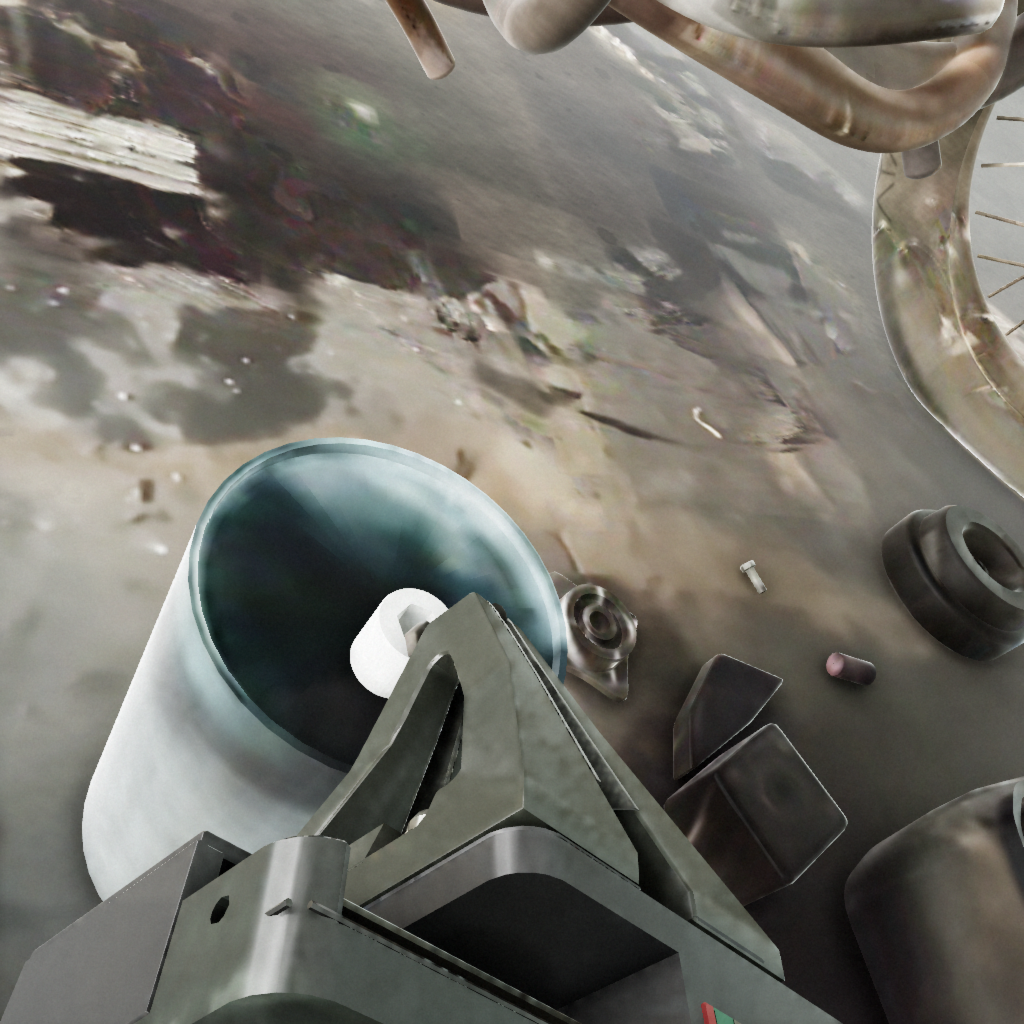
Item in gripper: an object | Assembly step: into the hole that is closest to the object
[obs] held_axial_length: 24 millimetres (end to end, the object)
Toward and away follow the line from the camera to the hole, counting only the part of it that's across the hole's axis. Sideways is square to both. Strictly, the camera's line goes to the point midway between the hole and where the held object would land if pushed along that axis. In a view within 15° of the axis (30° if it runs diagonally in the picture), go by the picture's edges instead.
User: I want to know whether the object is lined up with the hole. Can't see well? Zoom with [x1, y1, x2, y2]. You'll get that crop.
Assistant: [310, 580, 480, 750]
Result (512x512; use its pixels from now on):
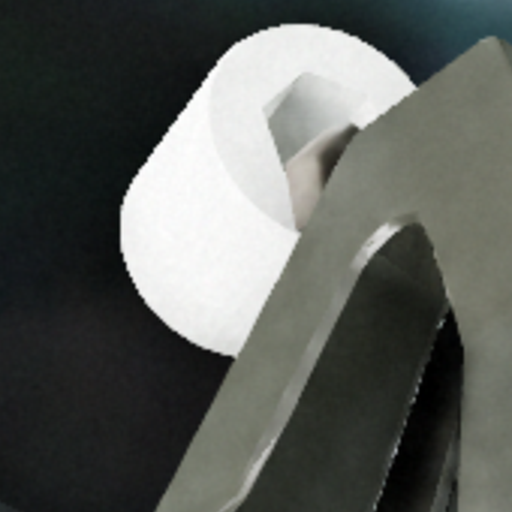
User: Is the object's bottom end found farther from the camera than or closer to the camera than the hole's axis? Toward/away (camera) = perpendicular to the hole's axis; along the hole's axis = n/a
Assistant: closer
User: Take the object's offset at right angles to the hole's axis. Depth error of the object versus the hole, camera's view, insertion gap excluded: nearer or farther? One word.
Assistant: nearer
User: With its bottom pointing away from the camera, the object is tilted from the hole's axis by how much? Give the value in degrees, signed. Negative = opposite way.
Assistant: 1
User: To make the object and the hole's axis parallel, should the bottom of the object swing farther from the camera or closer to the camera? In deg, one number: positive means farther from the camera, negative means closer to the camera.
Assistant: -1
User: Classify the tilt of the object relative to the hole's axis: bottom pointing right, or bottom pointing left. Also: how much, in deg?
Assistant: 19 deg left
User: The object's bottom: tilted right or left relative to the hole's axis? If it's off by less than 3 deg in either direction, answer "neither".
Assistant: left
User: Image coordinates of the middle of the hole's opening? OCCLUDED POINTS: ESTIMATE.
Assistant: (327, 132)
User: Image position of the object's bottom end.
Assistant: (329, 197)
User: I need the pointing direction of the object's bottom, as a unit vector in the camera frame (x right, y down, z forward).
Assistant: [-0.69, 0.34, 0.64]
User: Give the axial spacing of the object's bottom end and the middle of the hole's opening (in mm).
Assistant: 3.2
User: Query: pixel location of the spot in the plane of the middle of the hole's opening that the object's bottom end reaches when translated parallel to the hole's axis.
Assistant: (311, 219)
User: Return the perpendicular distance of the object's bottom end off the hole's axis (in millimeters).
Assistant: 7.5
